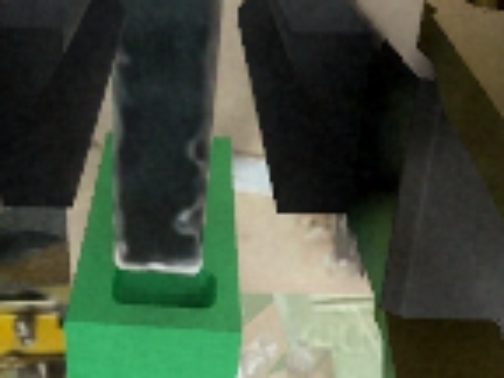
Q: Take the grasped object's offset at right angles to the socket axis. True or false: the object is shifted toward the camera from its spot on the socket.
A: True

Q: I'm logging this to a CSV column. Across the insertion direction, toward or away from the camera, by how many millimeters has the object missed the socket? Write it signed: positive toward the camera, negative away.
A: 3.4

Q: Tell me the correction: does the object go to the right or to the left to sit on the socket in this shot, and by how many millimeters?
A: To the right, 1.7 millimeters

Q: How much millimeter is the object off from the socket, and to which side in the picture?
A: 1.7 mm to the left
